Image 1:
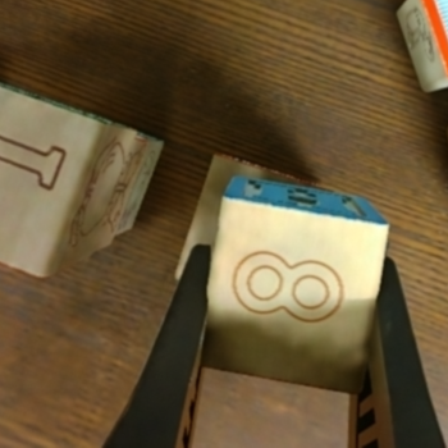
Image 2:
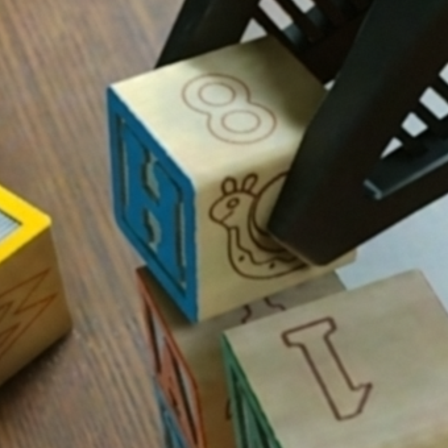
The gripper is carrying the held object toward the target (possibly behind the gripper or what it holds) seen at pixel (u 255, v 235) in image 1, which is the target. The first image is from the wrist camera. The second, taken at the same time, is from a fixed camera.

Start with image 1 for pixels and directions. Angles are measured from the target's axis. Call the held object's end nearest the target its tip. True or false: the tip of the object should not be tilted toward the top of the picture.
True
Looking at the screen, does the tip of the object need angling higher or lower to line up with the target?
Lower
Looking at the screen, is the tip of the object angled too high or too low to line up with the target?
Too high
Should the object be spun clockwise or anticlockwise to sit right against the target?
clockwise
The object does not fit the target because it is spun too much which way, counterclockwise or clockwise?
counterclockwise
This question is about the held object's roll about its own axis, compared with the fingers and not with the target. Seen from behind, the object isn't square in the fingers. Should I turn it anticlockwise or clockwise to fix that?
anticlockwise
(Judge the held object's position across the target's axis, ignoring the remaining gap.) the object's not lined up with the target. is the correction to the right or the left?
to the left
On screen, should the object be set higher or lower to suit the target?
higher
